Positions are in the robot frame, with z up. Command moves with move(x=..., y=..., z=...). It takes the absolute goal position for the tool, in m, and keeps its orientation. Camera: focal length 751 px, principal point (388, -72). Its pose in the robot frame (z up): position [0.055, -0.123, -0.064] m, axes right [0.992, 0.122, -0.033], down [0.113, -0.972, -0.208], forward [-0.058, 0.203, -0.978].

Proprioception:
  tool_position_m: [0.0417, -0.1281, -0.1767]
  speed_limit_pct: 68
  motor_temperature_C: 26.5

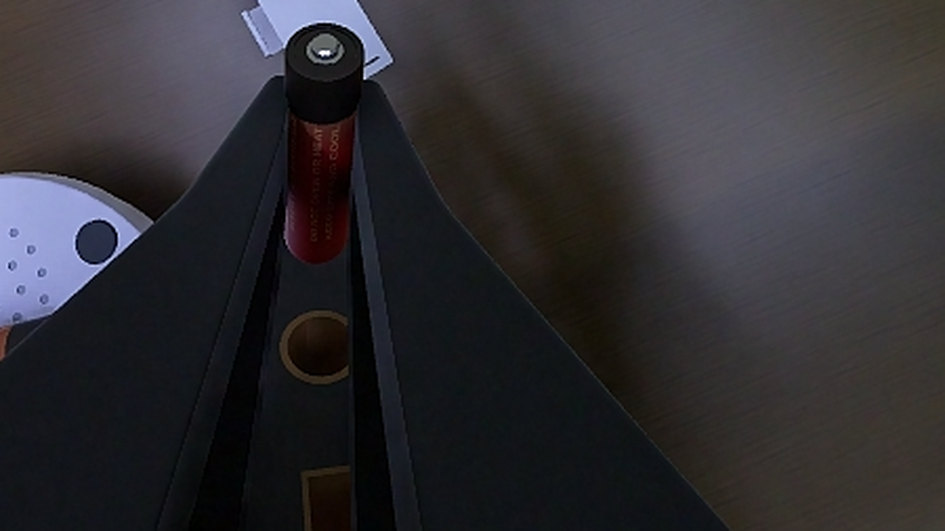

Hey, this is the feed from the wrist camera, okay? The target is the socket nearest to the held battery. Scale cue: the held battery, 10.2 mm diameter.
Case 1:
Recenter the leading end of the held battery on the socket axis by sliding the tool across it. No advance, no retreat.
move(x=0.0434, y=-0.1263, z=-0.1794)
